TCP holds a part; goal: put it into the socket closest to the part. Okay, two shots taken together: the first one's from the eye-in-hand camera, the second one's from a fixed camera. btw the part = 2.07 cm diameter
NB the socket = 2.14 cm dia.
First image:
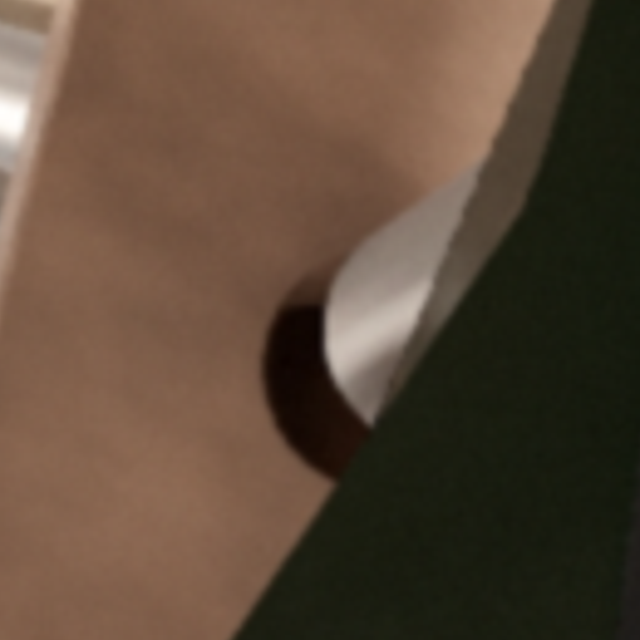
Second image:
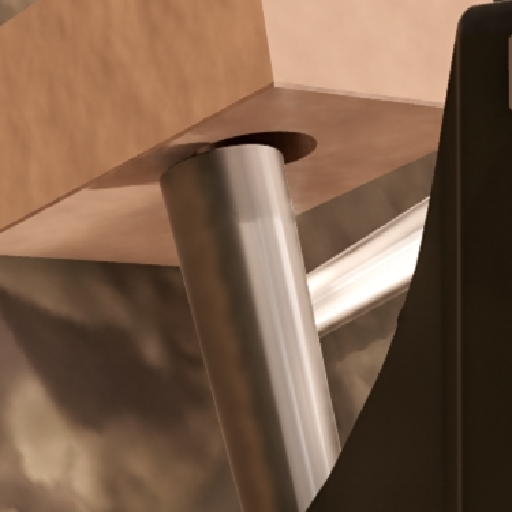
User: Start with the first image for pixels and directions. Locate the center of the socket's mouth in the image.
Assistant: (384, 368)

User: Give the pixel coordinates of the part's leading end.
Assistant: (439, 330)

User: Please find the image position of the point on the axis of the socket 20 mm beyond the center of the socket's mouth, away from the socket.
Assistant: (451, 323)

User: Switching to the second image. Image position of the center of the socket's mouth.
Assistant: (252, 152)

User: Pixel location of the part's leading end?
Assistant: (220, 167)

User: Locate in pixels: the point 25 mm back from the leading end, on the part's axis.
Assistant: (252, 311)

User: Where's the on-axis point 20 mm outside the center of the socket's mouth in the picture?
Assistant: (270, 269)

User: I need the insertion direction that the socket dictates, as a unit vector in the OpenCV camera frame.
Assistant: [-0.13, -0.94, 0.31]

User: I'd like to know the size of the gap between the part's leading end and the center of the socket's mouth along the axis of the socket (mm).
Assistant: 1.5 mm

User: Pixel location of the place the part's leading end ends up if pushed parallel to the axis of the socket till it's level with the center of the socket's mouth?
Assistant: (219, 158)

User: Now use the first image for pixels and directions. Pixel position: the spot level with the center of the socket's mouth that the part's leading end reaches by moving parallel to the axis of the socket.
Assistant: (434, 334)

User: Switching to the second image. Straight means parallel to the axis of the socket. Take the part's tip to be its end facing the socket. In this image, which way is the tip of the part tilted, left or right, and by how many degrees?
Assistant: Left, 4 degrees

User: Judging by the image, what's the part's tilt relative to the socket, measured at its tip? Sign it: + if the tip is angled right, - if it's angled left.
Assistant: -4°

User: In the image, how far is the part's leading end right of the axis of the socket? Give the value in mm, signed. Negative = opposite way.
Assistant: -5.6

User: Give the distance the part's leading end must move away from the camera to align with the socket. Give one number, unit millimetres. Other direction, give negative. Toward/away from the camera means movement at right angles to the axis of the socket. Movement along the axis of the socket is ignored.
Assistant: -0.3

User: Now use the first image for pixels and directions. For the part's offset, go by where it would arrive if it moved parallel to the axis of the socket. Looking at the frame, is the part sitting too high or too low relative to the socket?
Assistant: Too high

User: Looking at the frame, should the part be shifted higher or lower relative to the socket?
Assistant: Lower
